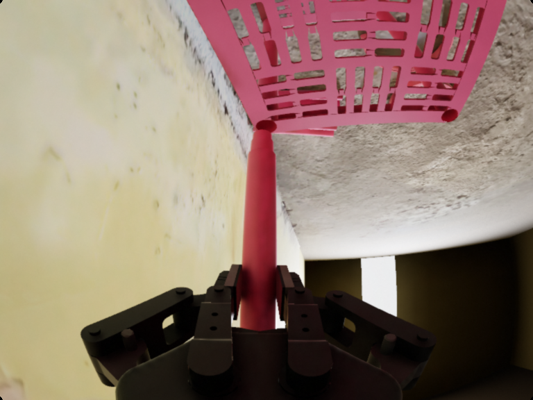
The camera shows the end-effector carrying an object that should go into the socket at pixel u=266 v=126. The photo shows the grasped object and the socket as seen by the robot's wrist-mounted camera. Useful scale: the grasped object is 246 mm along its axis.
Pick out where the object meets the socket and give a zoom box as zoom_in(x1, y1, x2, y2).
zoom_in(200, 80, 330, 210)
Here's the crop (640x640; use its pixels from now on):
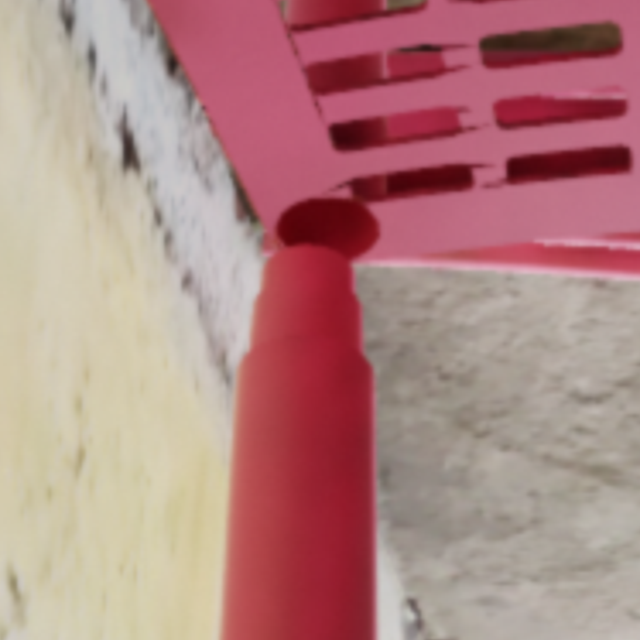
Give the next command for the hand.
Tilt the object's back end 5 degrees away from the camera, pivoting on its leading end. Move the object 4 mm right and 9 mm away from the camera. Then slide it straight in.
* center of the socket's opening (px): [328, 229]
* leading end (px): [308, 277]
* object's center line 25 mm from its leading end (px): [305, 380]
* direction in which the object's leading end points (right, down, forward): [0.01, -0.90, 0.44]
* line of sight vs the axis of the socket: 50 degrees
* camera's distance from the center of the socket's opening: 23.6 cm
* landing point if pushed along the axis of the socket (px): [311, 199]
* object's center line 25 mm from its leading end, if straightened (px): [303, 387]
